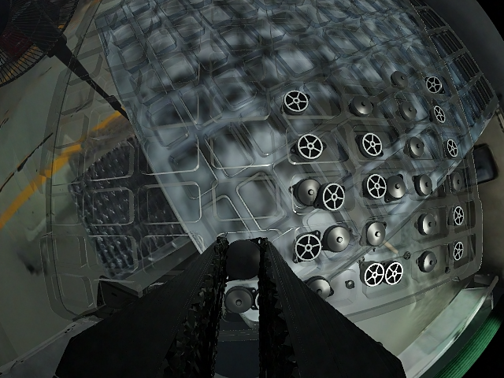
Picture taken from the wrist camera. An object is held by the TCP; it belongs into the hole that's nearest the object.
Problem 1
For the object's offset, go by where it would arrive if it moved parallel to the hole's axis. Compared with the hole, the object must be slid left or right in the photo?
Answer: Right

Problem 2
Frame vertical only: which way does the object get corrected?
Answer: Toward the bottom

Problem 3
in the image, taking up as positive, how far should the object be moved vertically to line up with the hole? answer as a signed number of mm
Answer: -2.0 mm

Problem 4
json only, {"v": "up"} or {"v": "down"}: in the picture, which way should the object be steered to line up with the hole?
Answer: {"v": "down"}

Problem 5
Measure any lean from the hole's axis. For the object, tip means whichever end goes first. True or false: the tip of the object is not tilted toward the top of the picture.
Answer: True
